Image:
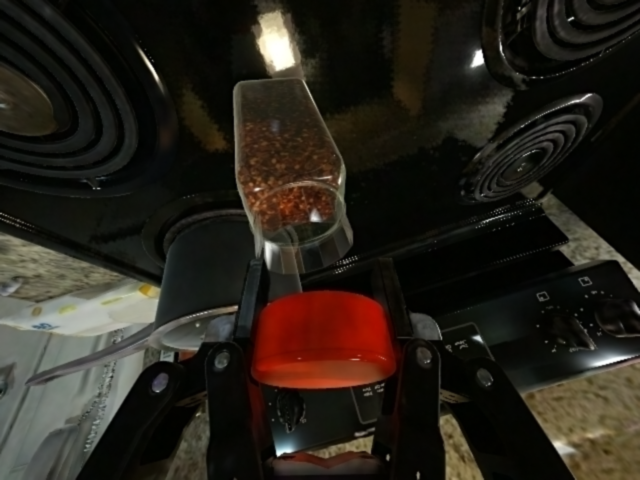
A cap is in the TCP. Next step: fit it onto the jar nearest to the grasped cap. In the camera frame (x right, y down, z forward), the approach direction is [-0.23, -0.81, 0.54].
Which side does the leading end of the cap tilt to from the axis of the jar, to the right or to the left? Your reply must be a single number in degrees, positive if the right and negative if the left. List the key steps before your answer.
Leading end at (321, 320)
20 mm back along its center line: (323, 371)
If it were straight, that would be at (333, 370)
The difference has a component of 9.7 px to the left
At about 2.49 px/mm, that's 9.7 / 2.49 = 3.9 mm
Its back end leans asin(3.9 / 20) = 11° that way, so its leading end points to the right
So: 11
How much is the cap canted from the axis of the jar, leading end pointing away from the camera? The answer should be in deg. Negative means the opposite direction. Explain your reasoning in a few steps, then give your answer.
If it were straight, the cap would be seen about 78° from end-on
It's seen about 68° from end-on
Its back end leans 78 - 68 = 10° nearer to the camera, so its leading end points further from the camera
So: 10
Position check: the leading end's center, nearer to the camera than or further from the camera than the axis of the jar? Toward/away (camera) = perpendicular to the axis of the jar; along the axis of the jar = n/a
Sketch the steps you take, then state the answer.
Leading end at (321, 320), jar at (307, 251)
Gap along the axis ≈ 33.1 mm
Pushed straight on, it lands at (307, 259)
Its miss has a component of 7.7 px further from the camera
Scale that way ≈ 0.93 px/mm
Offset = 7.7 / 0.93 = 8.3 mm
So: Further
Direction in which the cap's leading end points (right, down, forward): [-0.03, -0.74, 0.67]
